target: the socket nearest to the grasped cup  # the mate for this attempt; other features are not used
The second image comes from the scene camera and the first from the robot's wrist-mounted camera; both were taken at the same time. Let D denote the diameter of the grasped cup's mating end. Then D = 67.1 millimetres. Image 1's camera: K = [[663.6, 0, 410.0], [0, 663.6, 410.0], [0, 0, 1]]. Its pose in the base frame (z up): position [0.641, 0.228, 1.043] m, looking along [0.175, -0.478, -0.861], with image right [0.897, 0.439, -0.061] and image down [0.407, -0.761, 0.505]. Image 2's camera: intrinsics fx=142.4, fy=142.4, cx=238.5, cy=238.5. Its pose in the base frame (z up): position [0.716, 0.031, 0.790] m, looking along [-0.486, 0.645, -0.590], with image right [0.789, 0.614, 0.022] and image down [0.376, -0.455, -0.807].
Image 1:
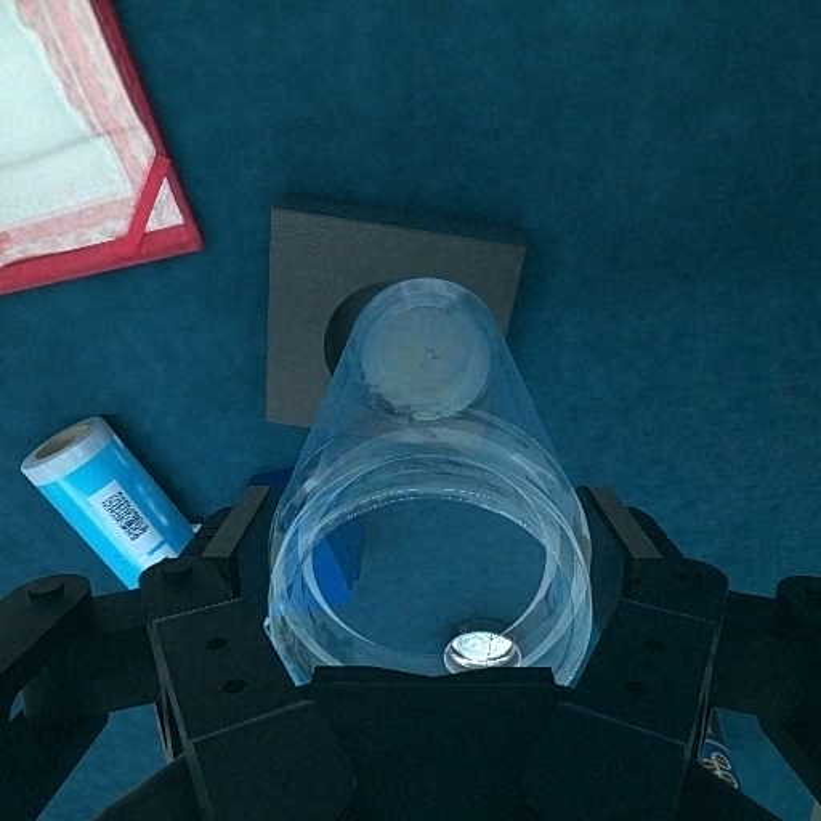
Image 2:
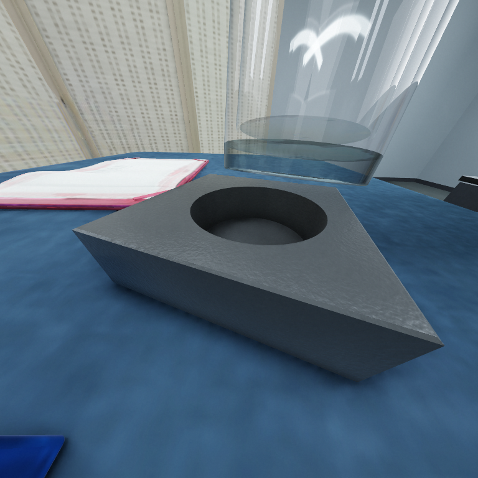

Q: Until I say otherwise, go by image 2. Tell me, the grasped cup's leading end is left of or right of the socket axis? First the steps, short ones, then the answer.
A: Leading end at (287, 175), socket at (256, 205)
Gap along the axis ≈ 14.3 mm
Pushed straight in, it lands at (282, 202)
Its miss has a component of 25.0 px right
Scale that way ≈ 1.81 px/mm
Offset = 25.0 / 1.81 = 13.8 mm
Answer: right
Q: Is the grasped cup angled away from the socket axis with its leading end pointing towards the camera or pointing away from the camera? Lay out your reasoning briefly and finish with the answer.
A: If it were straight, the grasped cup would be seen about 79° from end-on
It's seen about 89° from end-on
Its back end leans 89 - 79 = 10° away from the camera, so its leading end points towards the camera
Answer: towards
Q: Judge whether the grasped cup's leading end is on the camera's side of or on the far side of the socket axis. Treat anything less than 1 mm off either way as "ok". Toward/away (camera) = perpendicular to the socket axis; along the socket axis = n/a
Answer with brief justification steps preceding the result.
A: Image 2: leading end at (287, 175), socket at (256, 205)
Image 1: leading end at (425, 349), socket at (397, 351)
Let g be the gap along the axis, d the offset away from image 2's camera, and s the offset to the right in image 2
s ≈ 13.8 mm
In image 2 it looks 16.0 mm out along the axis: 0.92 g + 0.38 d - 0.04 s = 16.0
In image 1 it looks -3.2 mm out along the axis: 0.43 g - 0.89 d - 0.13 s = -3.2
Solving: g = 14.5 mm, d = 8.6 mm
Answer: far side
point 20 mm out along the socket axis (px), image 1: (393, 371)
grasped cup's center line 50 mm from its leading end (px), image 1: (426, 385)
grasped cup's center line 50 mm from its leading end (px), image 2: (324, 24)
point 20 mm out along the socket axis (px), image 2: (260, 164)
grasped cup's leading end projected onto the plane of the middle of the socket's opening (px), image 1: (426, 336)
